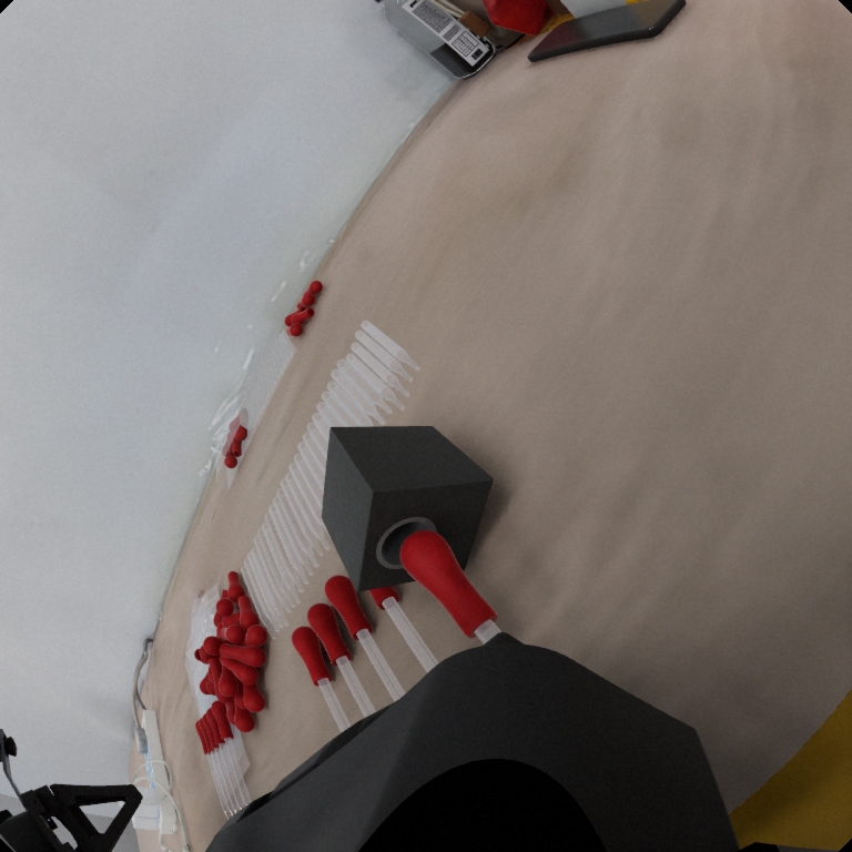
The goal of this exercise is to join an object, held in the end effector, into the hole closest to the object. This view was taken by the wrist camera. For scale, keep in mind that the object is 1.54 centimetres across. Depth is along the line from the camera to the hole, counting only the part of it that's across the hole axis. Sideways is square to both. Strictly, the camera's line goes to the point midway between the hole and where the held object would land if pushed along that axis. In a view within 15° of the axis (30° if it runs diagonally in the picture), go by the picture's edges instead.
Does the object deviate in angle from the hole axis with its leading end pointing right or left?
Left
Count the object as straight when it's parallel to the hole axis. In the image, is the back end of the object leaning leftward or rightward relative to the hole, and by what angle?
Rightward, 2°
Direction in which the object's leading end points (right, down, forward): [-0.54, -0.52, 0.66]
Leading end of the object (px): (411, 537)
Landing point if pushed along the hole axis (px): (410, 535)
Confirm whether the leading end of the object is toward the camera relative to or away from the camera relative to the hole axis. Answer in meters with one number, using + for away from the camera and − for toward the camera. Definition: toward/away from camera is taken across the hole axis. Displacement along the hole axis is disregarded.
-0.0029
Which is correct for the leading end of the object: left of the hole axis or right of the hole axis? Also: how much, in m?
Right, 0.0025 m
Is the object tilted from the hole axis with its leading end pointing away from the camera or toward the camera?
Toward
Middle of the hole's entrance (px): (407, 544)
